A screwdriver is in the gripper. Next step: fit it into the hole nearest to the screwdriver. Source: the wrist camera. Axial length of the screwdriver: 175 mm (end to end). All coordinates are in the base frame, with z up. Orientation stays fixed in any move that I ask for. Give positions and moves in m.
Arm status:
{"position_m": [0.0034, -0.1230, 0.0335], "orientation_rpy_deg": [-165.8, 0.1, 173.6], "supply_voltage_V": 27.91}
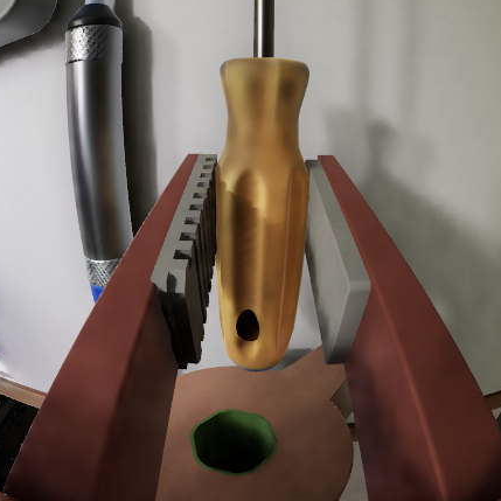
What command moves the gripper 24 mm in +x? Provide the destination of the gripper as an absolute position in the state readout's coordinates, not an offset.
[0.0274, -0.1230, 0.0335]

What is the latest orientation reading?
[-165.8, 0.1, 173.6]
